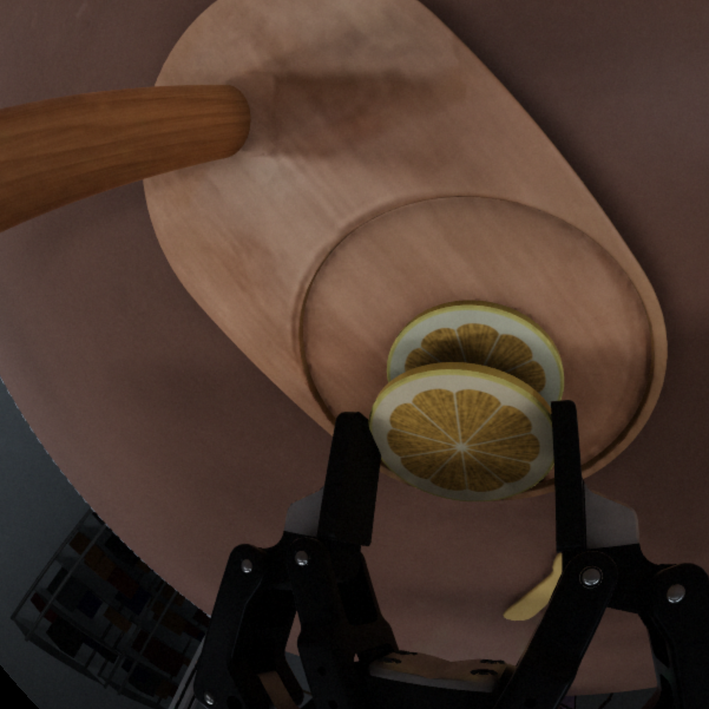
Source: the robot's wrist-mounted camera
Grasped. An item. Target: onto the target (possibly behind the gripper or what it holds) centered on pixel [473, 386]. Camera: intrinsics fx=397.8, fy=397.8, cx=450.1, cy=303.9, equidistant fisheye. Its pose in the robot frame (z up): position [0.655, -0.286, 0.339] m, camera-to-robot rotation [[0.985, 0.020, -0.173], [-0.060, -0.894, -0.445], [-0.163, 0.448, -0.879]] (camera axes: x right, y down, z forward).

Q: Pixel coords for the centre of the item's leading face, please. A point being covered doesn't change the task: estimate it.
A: [463, 437]
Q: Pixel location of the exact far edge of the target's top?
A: [461, 446]
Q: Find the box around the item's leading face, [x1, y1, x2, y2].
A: [372, 360, 558, 492]
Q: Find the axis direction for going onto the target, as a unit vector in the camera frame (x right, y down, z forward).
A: [0.16, -0.45, 0.88]
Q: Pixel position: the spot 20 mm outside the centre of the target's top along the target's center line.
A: [465, 430]
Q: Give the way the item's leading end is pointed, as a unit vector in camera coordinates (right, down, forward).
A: [0.16, -0.46, 0.88]
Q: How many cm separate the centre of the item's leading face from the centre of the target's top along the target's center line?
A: 1.5 cm
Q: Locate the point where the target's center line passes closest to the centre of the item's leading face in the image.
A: [467, 417]
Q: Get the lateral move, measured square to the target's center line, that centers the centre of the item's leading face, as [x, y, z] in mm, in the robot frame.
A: [1.6, 8.7, 0.0]
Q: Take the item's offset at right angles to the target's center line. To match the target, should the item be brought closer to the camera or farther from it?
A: Closer
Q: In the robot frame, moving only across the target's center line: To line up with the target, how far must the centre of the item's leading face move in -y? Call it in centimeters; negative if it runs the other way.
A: -0.9
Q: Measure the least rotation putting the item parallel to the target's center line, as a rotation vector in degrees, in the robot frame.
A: [0, 0, 0]
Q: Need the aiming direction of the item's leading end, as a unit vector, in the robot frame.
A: [0.00, 0.01, -1.00]
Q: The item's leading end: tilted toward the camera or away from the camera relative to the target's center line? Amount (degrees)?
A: 0°
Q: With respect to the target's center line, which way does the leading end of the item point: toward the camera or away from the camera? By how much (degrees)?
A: 0°
